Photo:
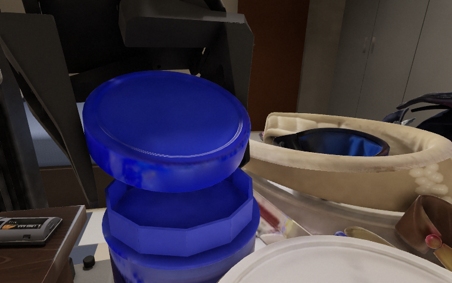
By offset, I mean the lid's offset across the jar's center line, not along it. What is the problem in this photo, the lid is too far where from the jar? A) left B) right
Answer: A
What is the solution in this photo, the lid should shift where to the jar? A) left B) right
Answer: B
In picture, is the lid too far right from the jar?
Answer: No
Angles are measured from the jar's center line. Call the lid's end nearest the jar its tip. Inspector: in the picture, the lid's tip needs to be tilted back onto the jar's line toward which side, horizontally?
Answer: Right
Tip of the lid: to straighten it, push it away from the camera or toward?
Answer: Toward
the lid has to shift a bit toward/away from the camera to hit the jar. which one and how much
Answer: toward, 13.3 mm
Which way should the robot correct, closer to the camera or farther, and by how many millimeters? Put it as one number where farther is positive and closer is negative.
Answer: -13.3 mm
